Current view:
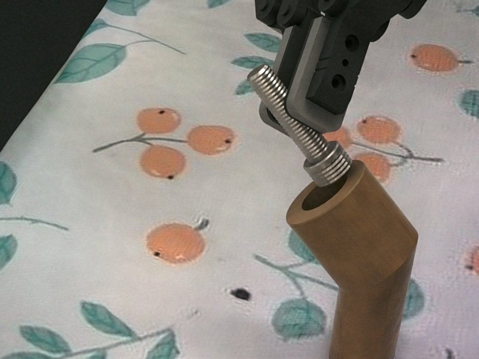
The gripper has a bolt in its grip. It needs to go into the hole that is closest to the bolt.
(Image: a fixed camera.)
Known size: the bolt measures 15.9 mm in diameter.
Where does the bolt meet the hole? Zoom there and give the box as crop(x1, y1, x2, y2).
crop(220, 50, 440, 270)
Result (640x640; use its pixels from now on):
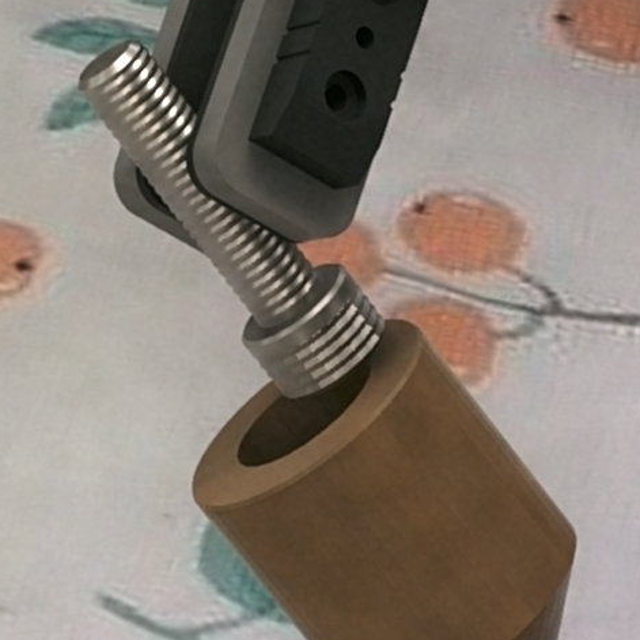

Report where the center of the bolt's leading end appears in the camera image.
[336, 361]

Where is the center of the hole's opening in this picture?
[303, 411]

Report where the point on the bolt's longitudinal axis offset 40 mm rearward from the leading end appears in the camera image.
[150, 119]

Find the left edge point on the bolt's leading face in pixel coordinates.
[286, 400]

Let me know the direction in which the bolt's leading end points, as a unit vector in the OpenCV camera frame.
[0.59, 0.74, 0.30]

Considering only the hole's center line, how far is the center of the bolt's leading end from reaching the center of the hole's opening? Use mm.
1 mm

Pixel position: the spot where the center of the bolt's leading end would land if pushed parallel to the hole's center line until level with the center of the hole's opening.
[343, 370]

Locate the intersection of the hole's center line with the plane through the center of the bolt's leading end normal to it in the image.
[296, 402]

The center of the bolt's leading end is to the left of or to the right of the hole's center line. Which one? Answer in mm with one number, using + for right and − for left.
7

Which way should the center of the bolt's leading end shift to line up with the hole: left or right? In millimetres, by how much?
Left, 7 mm

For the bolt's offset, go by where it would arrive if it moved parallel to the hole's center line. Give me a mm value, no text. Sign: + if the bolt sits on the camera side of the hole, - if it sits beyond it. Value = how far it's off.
-3

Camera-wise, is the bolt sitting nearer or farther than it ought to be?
farther

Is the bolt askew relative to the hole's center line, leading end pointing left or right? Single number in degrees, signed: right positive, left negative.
-0.5
